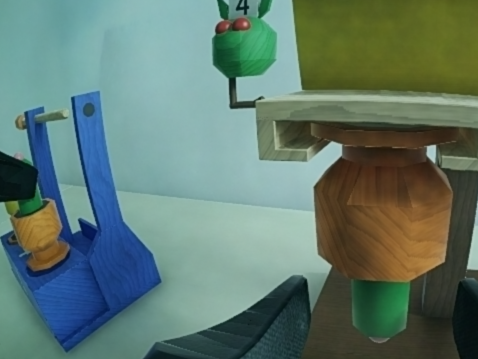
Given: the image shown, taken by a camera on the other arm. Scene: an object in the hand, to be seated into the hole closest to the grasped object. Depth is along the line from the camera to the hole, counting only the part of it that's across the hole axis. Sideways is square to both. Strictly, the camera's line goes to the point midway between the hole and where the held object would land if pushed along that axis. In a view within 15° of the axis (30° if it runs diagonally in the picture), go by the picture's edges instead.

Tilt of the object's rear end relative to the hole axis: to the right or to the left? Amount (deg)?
0°
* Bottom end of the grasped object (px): [48, 257]
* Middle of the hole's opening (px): [47, 261]
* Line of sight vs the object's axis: 69°
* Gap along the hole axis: 3.2 mm
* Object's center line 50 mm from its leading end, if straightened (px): [28, 198]
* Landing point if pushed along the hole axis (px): [50, 260]
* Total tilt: 0°
